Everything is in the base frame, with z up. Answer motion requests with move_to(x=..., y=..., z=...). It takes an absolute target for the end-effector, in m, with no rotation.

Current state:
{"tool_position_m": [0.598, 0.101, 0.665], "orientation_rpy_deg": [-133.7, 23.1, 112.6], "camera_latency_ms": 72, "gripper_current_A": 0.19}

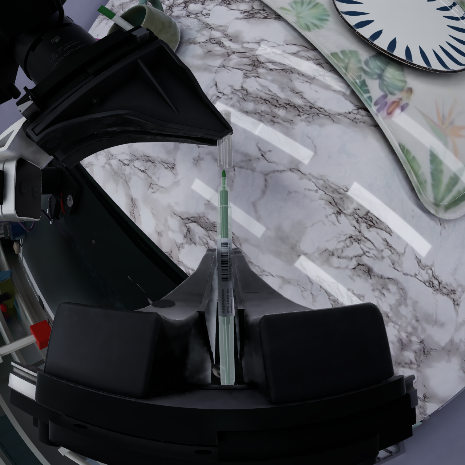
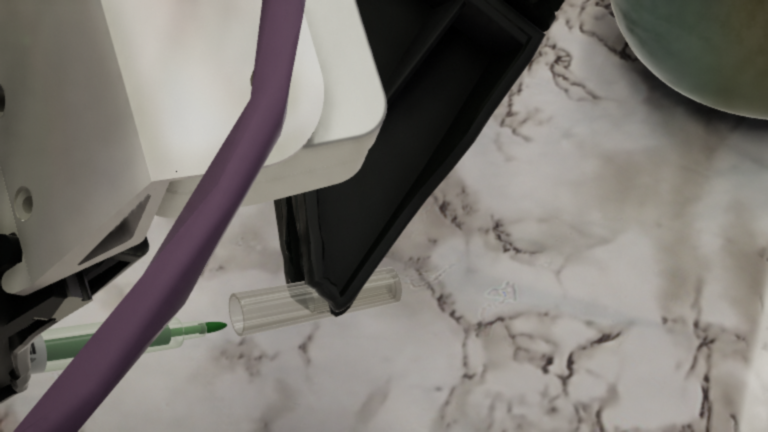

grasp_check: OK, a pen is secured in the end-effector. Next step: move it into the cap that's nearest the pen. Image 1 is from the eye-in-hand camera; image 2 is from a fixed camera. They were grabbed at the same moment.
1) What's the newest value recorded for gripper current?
0.19 A
